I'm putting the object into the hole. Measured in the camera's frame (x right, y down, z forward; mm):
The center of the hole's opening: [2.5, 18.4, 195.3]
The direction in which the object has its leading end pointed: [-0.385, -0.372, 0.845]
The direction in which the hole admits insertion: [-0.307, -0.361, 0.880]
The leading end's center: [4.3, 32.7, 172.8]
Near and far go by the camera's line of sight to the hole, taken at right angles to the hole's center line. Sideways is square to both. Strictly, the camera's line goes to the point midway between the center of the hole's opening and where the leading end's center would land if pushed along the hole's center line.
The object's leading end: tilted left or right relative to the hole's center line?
left

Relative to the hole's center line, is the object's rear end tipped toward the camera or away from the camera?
away

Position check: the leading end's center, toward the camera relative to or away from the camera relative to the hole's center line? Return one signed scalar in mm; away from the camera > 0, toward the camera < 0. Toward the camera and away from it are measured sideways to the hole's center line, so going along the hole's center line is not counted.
1.1

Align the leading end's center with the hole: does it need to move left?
no
